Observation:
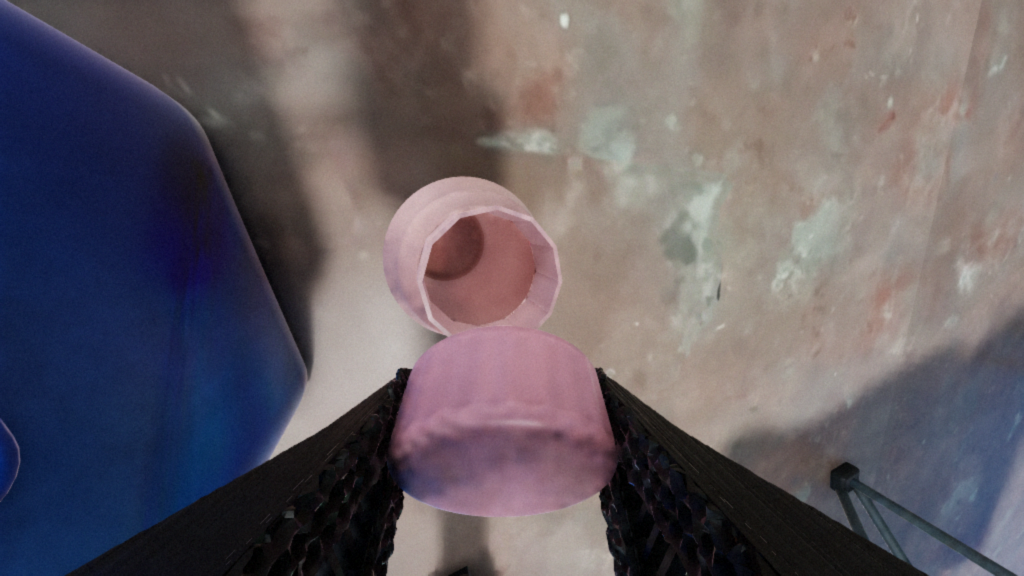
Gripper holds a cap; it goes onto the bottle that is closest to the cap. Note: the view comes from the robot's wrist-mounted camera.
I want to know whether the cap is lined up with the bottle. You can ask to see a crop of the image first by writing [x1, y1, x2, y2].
[190, 56, 710, 576]
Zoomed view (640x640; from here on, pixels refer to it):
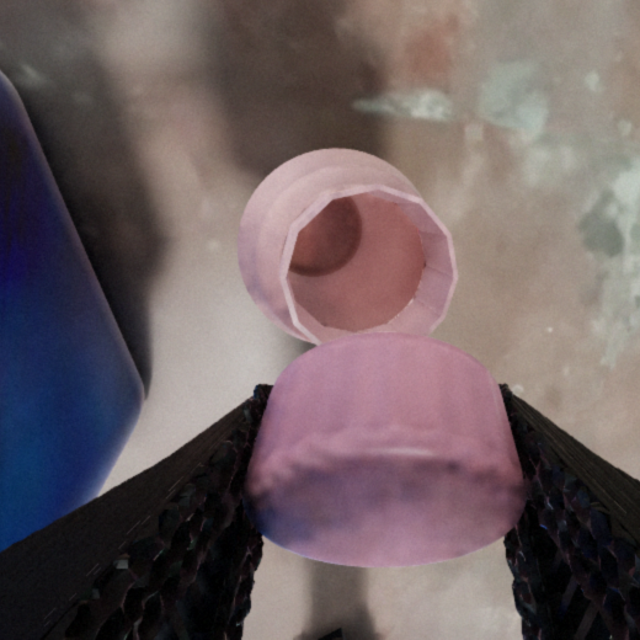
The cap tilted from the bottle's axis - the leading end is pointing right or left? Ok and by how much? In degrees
14° right
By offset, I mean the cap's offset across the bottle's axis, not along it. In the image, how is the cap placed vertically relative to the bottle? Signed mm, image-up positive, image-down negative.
-28.1 mm
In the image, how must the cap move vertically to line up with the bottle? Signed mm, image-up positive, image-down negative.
+28.1 mm
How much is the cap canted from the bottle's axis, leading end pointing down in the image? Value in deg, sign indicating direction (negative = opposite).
-26
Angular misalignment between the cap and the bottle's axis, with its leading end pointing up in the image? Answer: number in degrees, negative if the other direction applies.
+26
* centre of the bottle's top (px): [375, 277]
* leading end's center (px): [386, 405]
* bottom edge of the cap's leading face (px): [387, 461]
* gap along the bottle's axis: 15.8 mm
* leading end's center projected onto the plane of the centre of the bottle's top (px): [371, 377]
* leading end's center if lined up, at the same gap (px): [391, 290]
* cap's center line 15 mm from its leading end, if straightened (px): [405, 442]
